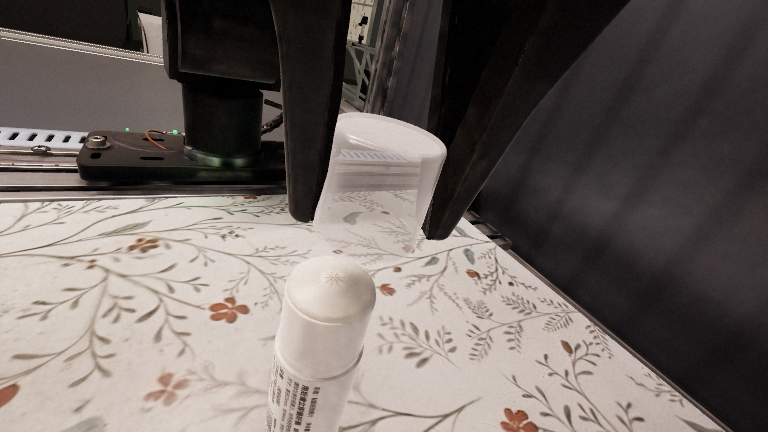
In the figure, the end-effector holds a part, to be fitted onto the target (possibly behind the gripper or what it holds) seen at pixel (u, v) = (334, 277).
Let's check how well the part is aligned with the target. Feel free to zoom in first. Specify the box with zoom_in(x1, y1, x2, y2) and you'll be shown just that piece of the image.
zoom_in(210, 90, 510, 390)
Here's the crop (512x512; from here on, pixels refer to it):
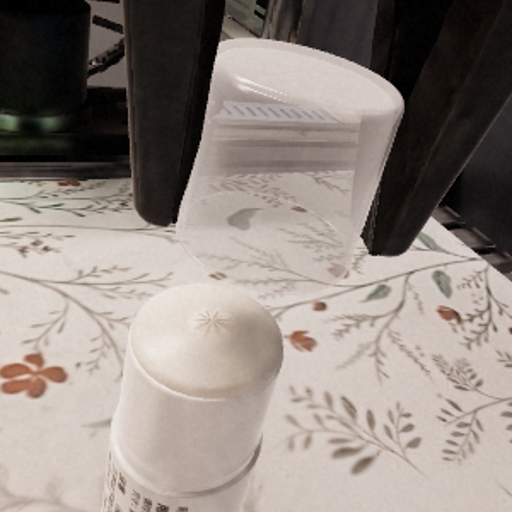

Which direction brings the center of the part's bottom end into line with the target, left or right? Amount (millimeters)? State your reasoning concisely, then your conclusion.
Leading end at (265, 237), target at (212, 320)
Gap along the axis ≈ 12.6 mm
Pushed straight on, it lands at (248, 303)
Its miss has a component of 30.3 px right
Scale that way ≈ 6.56 px/mm
Offset = 30.3 / 6.56 = 4.6 mm
Answer: left, 4.6 mm

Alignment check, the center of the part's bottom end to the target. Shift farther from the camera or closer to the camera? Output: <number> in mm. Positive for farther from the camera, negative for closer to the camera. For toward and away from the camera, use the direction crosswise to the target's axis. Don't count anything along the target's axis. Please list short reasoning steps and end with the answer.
Leading end at (265, 237), target at (212, 320)
Gap along the axis ≈ 12.6 mm
Pushed straight on, it lands at (248, 303)
Its miss has a component of 24.8 px farther from the camera
Scale that way ≈ 4.3 px/mm
Offset = 24.8 / 4.3 = 5.8 mm
Answer: -5.8

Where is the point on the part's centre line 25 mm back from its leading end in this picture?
(309, 73)

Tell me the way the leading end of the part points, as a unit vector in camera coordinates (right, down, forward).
[-0.25, 0.83, 0.50]

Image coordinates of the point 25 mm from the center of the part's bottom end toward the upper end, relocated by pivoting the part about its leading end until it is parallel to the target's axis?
(307, 71)
